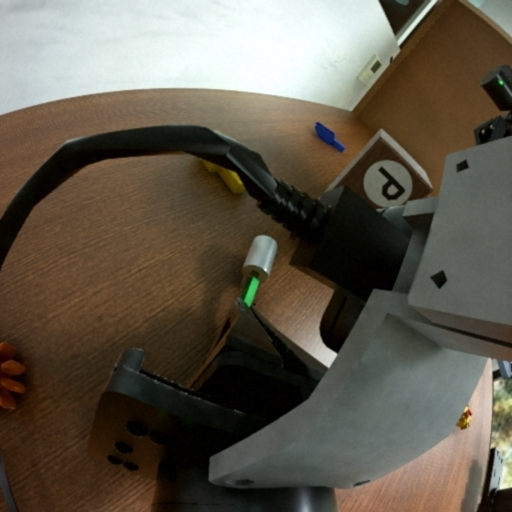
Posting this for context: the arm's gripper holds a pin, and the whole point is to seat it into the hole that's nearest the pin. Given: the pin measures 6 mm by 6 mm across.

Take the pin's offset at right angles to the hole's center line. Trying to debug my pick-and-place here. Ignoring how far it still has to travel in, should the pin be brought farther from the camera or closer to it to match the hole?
Closer

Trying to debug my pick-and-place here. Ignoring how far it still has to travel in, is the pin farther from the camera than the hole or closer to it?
Farther

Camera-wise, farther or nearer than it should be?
Farther

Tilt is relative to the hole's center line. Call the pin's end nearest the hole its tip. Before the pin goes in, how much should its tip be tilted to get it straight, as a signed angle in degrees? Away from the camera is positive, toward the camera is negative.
+5°

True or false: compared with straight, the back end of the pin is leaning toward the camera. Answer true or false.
false
